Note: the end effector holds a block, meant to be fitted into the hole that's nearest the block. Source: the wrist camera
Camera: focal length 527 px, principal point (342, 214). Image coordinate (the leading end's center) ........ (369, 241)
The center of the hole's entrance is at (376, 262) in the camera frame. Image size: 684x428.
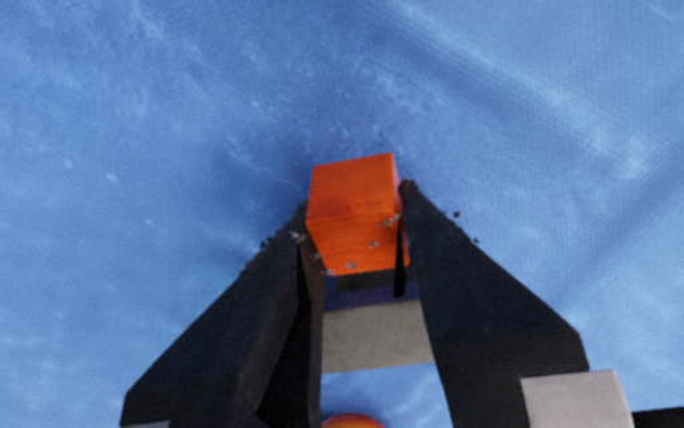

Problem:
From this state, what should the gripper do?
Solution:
Tilt the block's back end 12° away from the camera, pivoting on its leading end. Move the block 7.0 mm away from the camera. Then push it straight in.
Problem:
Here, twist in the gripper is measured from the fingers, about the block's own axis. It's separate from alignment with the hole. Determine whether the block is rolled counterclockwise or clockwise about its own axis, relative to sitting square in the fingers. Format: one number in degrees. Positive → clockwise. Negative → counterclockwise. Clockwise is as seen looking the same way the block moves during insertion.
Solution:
3
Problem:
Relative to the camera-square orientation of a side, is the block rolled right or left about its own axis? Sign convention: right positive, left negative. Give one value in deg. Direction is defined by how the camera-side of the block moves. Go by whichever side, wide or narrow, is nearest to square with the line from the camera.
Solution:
-15
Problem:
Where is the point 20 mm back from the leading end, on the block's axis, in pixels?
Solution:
(353, 197)
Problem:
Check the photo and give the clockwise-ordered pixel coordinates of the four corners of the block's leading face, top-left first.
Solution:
(333, 219), (406, 207), (410, 267), (329, 277)
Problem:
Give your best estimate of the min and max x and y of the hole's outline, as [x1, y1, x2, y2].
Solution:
[334, 233, 415, 293]
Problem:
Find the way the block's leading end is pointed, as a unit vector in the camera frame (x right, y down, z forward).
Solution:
[0.26, 0.69, 0.68]
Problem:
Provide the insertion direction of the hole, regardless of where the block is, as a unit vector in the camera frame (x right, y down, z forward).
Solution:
[0.26, 0.82, 0.51]
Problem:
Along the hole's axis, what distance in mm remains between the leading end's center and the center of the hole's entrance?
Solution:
13.7 mm
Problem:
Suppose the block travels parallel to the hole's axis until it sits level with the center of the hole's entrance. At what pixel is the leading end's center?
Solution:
(378, 274)
